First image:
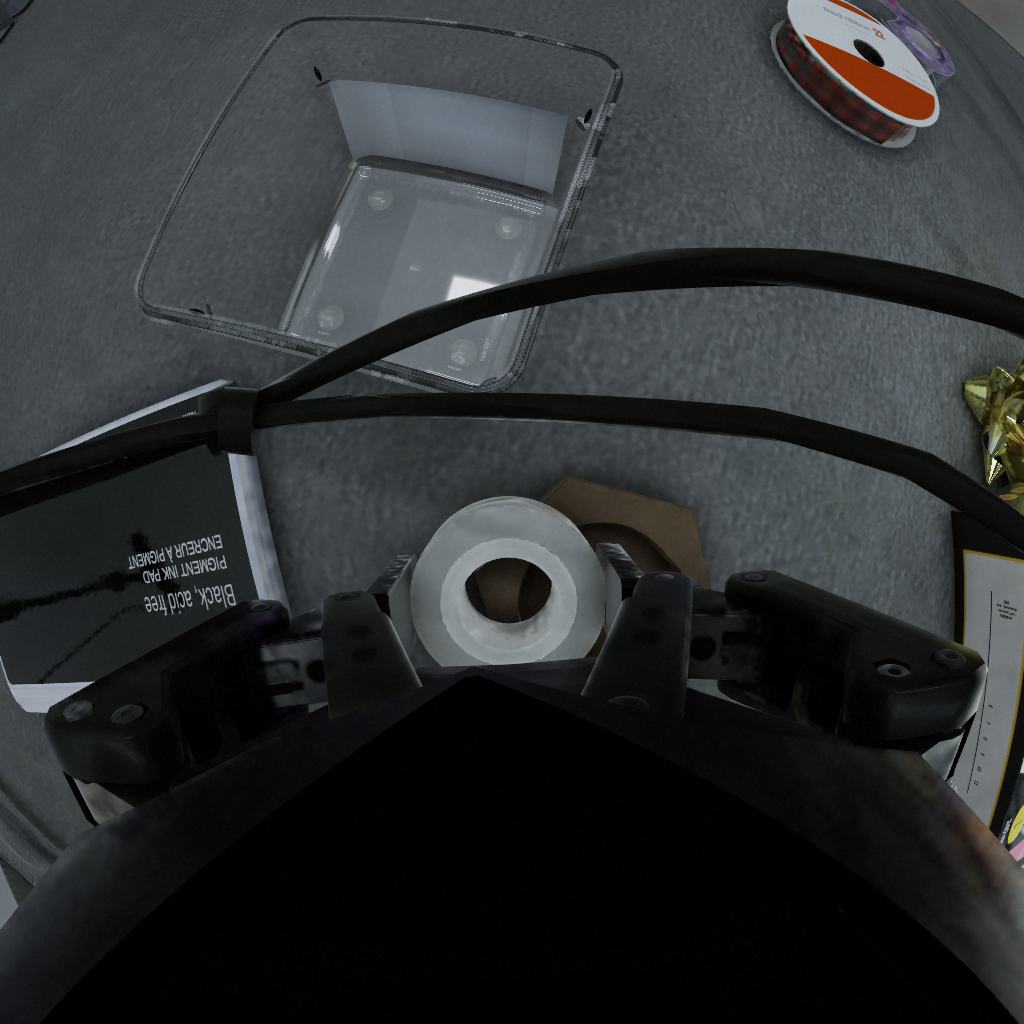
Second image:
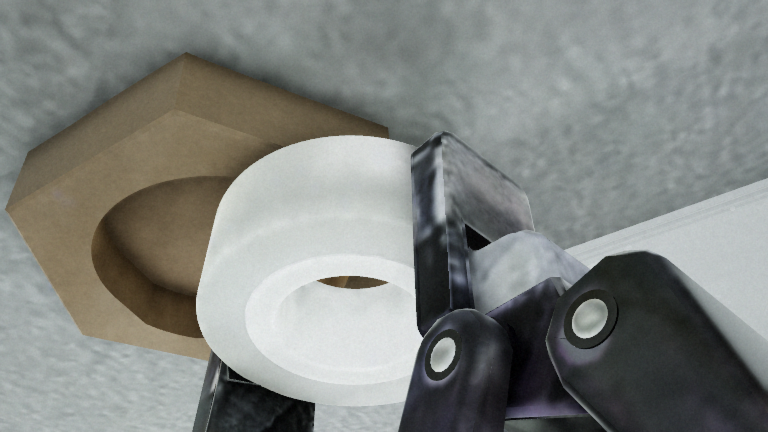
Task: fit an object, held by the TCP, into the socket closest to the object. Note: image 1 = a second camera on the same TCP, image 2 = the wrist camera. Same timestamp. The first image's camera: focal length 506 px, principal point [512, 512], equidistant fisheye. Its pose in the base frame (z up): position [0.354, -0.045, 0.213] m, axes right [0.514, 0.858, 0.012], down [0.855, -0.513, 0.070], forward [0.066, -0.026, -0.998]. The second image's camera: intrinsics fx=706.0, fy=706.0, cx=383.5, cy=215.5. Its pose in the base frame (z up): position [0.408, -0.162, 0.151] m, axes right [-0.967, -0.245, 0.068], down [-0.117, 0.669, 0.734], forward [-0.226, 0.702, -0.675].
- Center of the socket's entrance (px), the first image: [604, 604]
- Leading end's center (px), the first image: [511, 582]
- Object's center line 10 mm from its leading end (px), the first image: [512, 593]
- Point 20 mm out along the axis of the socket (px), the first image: [617, 621]
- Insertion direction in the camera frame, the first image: [-0.01, -0.07, 1.00]
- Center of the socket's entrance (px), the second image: [222, 268]
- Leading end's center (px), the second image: [351, 247]
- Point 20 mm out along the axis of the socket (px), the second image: [213, 348]
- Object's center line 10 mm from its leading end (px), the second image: [349, 286]
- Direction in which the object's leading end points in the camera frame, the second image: [0.00, -0.69, 0.72]
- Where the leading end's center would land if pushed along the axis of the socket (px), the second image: [349, 216]
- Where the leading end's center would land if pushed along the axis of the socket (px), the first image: [511, 577]
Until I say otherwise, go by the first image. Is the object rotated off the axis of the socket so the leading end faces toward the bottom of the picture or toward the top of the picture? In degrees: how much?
5 degrees up
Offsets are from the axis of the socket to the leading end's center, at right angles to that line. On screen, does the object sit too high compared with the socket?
Yes
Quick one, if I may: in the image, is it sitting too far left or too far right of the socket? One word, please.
left
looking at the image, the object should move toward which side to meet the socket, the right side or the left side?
the right side
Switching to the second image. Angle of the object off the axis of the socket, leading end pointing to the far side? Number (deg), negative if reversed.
3
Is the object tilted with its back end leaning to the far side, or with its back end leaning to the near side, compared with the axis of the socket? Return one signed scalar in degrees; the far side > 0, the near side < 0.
-3
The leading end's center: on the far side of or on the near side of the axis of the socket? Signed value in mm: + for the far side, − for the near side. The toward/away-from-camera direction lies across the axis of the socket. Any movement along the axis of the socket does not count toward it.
-18.1
